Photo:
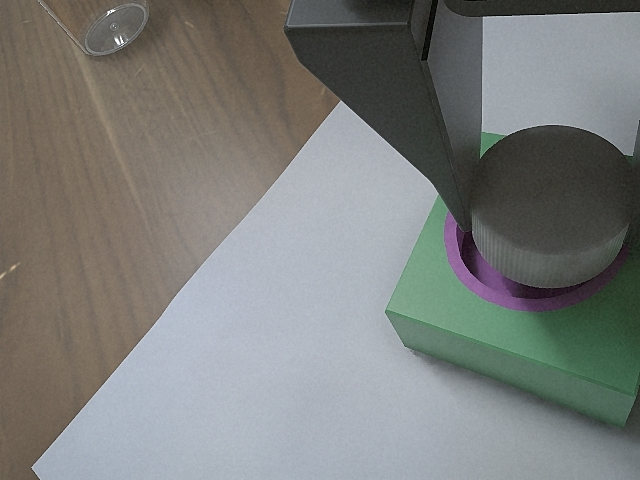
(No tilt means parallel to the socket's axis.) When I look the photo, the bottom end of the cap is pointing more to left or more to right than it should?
left
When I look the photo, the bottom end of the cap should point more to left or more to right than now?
right
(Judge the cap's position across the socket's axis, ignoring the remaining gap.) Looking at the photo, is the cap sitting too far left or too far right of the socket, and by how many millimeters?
Too far right, 3.6 mm
